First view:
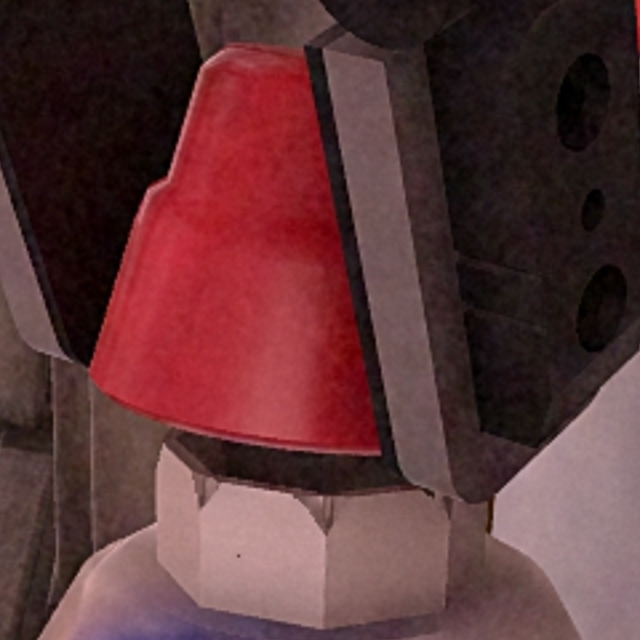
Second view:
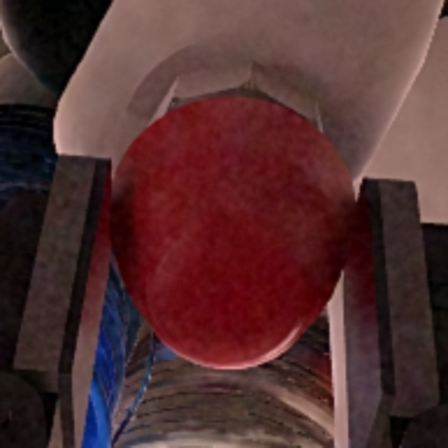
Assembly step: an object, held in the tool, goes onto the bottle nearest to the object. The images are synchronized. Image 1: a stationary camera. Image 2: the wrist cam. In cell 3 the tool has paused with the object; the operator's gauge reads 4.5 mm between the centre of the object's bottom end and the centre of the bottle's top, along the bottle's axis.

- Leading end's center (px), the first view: (300, 400)
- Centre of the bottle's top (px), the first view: (325, 441)
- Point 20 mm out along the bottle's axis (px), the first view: (332, 211)
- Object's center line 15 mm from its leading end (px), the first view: (319, 222)
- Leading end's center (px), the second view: (232, 216)
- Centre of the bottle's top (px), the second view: (233, 178)
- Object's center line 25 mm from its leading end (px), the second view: (228, 287)
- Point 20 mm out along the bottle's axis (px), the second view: (227, 242)
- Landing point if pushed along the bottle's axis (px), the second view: (233, 202)
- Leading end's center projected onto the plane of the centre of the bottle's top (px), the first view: (299, 451)

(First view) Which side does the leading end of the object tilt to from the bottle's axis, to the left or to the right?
Left

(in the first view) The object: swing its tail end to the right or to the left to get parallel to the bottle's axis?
Left

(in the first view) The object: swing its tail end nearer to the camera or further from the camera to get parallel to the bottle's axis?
Nearer

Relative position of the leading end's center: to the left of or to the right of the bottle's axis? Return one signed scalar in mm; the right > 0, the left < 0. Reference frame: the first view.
-2.2

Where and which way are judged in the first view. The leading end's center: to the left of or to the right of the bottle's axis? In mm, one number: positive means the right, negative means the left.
-2.2

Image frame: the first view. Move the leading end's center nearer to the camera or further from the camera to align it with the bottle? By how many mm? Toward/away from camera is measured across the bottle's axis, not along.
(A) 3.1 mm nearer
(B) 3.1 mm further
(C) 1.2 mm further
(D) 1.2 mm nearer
B
